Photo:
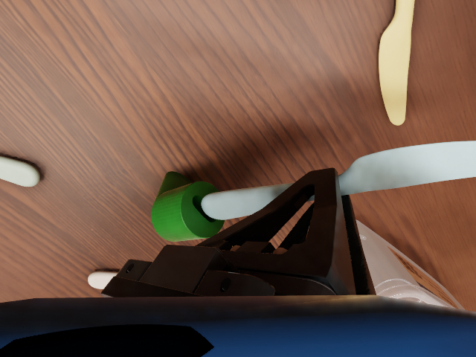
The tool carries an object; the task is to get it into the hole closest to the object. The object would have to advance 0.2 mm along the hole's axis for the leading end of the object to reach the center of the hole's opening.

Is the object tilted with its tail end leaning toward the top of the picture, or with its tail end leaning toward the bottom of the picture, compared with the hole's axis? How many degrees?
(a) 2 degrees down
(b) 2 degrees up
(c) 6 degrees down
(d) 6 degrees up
a
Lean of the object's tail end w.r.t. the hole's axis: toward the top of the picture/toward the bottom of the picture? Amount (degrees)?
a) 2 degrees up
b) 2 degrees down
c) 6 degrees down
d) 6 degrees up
b
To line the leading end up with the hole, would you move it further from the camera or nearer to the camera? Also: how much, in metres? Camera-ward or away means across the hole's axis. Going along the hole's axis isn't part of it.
0.0003 m further
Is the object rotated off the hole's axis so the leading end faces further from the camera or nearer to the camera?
nearer
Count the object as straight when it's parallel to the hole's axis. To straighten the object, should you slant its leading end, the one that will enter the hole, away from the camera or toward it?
away
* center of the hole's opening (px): x=204, y=209
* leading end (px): x=204, y=209
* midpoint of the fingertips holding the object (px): x=329, y=182
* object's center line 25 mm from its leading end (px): x=234, y=204
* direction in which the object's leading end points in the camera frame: [-0.81, 0.18, 0.56]
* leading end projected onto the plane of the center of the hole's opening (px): x=204, y=209
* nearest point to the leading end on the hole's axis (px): x=204, y=209
